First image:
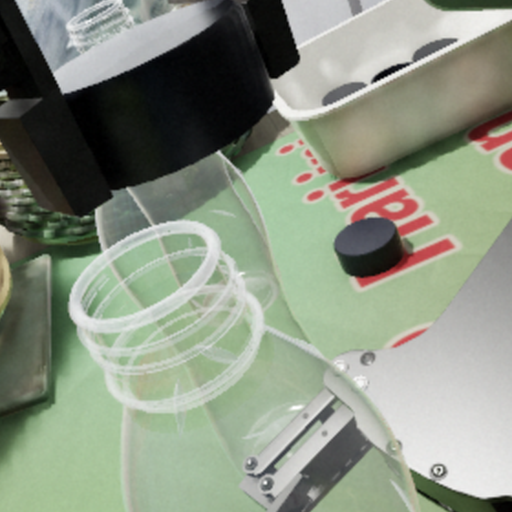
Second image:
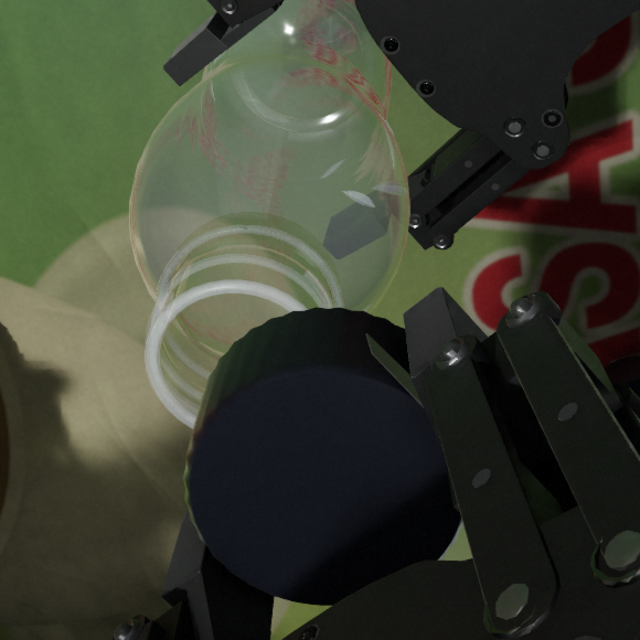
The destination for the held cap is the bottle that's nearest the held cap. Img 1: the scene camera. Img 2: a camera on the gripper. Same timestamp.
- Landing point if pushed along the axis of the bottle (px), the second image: (334, 348)
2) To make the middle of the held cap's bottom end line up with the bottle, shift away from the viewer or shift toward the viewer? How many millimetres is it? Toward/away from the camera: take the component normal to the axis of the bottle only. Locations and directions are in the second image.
Away, 7 mm
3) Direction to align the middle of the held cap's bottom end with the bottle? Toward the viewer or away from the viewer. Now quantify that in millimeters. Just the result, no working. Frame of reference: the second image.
Away, 7 mm
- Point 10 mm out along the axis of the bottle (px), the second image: (230, 400)
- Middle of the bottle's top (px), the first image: (140, 269)
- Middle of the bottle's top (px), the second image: (237, 367)
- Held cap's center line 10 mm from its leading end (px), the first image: (150, 85)
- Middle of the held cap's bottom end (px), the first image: (172, 134)
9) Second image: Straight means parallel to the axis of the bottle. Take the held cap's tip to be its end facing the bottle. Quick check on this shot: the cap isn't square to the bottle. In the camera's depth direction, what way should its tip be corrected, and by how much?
Toward the camera, 5°
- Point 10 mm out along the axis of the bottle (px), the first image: (117, 229)
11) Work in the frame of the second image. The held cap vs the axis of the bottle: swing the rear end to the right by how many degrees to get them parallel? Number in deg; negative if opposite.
-1
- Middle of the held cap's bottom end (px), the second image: (329, 425)
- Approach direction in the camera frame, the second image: [0.04, -0.41, 0.91]
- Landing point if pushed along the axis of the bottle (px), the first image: (219, 229)
